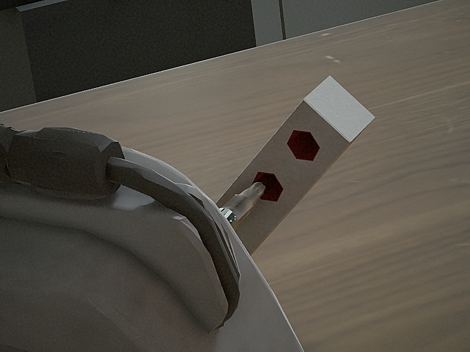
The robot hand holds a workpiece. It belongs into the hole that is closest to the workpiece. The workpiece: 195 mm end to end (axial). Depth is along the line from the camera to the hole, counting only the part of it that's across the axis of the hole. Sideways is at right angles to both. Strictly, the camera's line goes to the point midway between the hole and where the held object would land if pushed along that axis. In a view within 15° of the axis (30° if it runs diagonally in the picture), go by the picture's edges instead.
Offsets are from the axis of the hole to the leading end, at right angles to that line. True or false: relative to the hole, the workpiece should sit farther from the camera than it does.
True
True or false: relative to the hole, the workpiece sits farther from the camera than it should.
False
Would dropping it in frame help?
Yes
